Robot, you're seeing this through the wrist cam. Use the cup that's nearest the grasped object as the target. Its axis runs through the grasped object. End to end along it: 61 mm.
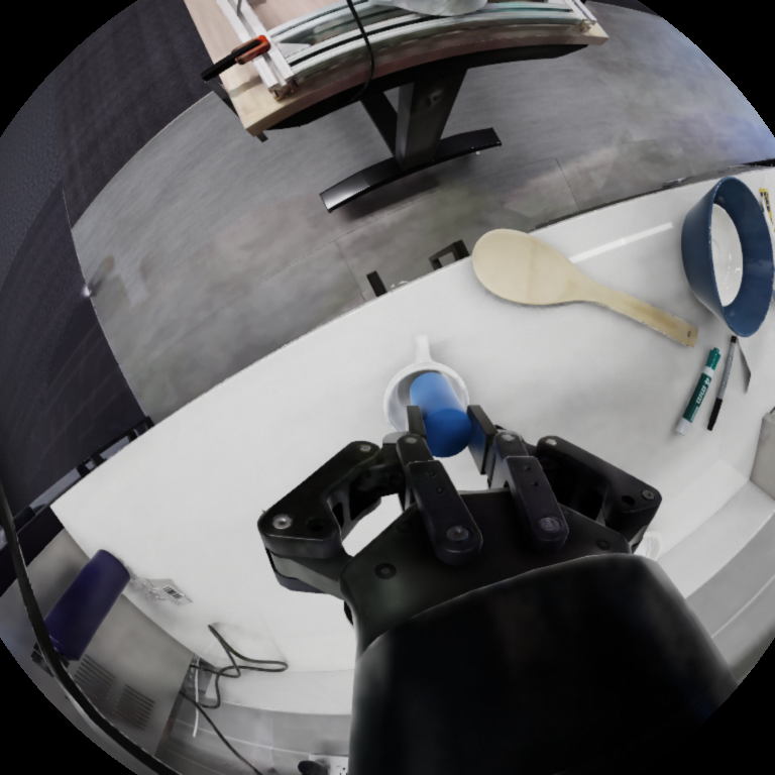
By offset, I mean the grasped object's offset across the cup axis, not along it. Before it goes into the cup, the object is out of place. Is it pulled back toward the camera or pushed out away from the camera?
Pulled back
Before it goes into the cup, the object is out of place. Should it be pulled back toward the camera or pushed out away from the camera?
Pushed out
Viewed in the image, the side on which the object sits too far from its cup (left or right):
Right
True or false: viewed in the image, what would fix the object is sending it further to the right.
False
